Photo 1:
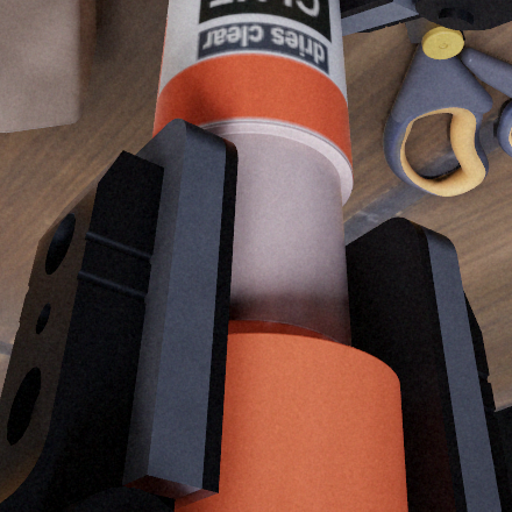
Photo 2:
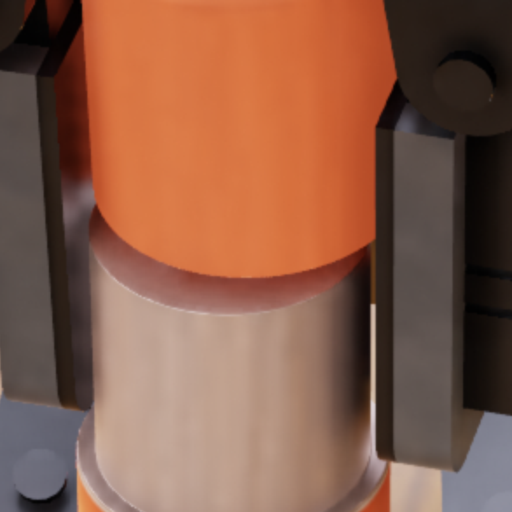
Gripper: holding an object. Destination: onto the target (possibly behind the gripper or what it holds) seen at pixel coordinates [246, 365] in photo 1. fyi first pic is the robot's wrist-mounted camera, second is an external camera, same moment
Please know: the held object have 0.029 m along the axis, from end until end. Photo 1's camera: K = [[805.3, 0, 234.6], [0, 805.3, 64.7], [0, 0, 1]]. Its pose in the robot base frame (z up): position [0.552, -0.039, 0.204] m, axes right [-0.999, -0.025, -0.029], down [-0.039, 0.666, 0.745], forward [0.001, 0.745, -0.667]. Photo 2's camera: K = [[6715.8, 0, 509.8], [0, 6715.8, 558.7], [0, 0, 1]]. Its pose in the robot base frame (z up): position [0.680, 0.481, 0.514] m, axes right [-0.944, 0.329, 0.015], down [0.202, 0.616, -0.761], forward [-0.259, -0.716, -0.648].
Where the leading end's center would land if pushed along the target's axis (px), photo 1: (272, 358)
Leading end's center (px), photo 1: (272, 383)
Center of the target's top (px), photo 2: (229, 226)
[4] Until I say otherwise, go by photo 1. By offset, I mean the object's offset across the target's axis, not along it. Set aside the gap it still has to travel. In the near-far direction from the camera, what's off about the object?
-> It's too near the camera.
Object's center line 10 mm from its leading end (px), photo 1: (269, 484)
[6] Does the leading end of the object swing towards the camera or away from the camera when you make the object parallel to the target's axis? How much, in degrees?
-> Away, 1°
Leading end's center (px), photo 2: (253, 177)
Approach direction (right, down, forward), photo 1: [0.03, -0.74, 0.67]
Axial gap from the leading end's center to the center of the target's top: 2.8 mm
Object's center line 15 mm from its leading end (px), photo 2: (246, 35)
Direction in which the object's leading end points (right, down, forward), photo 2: [0.01, 0.75, 0.67]
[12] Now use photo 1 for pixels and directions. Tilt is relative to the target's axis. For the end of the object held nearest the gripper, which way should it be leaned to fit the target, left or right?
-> right
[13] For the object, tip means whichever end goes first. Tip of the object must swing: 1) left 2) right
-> 1
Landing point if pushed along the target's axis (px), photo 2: (253, 203)
